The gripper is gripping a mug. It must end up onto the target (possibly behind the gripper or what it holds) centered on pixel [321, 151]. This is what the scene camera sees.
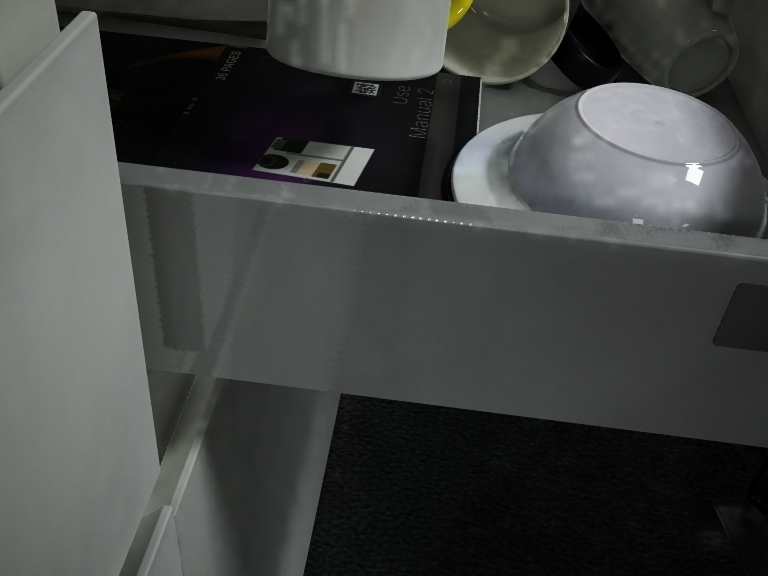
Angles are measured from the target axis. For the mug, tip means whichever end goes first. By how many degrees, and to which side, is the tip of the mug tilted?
2° to the left
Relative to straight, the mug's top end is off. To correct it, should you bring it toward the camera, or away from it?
toward
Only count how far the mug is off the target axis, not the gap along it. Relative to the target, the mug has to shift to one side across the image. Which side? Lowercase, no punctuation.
left
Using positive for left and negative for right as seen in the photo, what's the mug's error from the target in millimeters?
-13.6 mm
